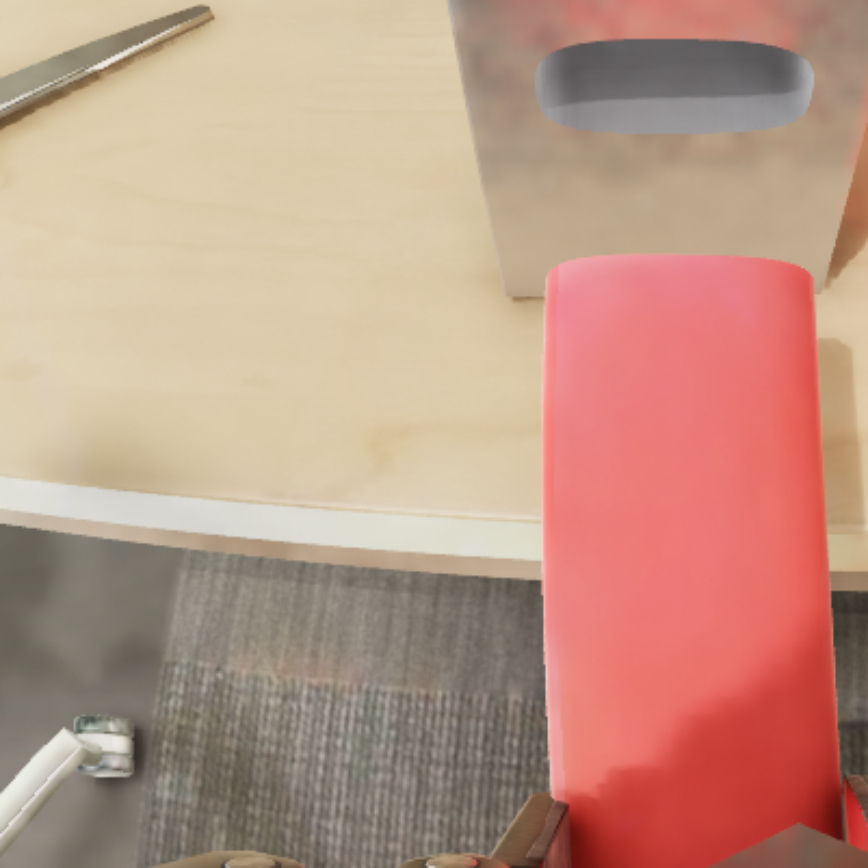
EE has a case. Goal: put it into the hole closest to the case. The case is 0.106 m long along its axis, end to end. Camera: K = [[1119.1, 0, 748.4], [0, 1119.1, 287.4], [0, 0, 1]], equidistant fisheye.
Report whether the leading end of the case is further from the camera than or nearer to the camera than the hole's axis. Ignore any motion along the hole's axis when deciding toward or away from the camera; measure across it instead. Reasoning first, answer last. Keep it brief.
Leading end at x=680, y=289, hole at x=674, y=88
Gap along the axis ≈ 33.4 mm
Pushed straight in, it lands at x=675, y=125
Its miss has a component of 36.5 px further from the camera
Scale that way ≈ 3.71 px/mm
Offset = 36.5 / 3.71 = 9.8 mm
Answer: further
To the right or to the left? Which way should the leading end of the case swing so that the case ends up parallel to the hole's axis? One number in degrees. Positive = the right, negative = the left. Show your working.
Leading end at x=680, y=289
50 mm back along its center line: x=689, y=595
If it were straight, that would be at x=691, y=598
The difference has a component of 2.3 px to the left
At about 7.2 px/mm, that's 2.3 / 7.2 = 0.3 mm
Its rear end leans asin(0.3 / 50) = 0° that way
Answer: 0
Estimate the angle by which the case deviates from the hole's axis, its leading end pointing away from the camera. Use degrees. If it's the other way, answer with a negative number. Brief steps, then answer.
If it were straight, the case would be seen about 60° from end-on
It's seen about 57° from end-on
Its rear end leans 60 - 57 = 3° nearer to the camera, so its leading end points further from the camera
Answer: 3
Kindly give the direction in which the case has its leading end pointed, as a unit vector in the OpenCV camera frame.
[-0.05, -0.84, 0.54]
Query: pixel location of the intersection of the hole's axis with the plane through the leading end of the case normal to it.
x=679, y=256
